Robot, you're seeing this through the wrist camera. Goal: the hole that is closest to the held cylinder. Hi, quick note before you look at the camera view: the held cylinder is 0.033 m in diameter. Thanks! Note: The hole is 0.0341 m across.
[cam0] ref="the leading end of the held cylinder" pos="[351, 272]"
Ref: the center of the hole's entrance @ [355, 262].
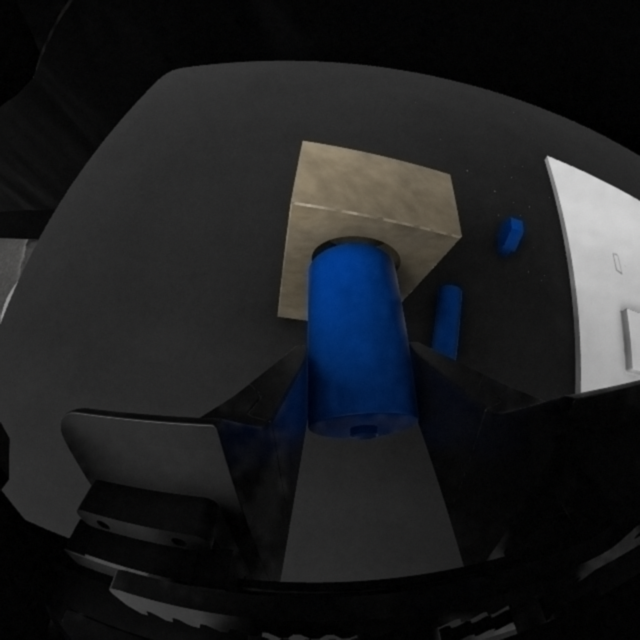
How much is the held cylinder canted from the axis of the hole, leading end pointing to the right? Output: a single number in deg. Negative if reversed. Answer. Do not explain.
-7

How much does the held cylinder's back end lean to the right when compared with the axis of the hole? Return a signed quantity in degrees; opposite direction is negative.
7

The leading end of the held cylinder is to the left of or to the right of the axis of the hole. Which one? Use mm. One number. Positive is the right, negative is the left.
-1.5

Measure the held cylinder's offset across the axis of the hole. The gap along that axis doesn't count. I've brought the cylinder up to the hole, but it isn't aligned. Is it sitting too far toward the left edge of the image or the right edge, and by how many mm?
The left edge, 1.5 mm

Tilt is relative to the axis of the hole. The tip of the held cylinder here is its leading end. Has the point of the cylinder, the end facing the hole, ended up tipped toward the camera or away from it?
Away from it

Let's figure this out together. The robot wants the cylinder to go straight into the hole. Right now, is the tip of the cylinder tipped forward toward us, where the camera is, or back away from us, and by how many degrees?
Back away from us, 10 degrees.

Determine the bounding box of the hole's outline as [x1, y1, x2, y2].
[311, 236, 400, 283]

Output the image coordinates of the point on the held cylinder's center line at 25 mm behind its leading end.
[356, 330]

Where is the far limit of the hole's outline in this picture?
[354, 283]

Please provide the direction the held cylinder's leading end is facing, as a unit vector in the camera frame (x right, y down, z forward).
[-0.02, -0.86, 0.52]

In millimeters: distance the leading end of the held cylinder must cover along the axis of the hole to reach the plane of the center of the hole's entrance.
4.4 mm

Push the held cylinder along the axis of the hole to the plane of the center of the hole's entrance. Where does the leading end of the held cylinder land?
[351, 262]

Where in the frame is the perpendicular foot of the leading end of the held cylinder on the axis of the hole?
[355, 272]
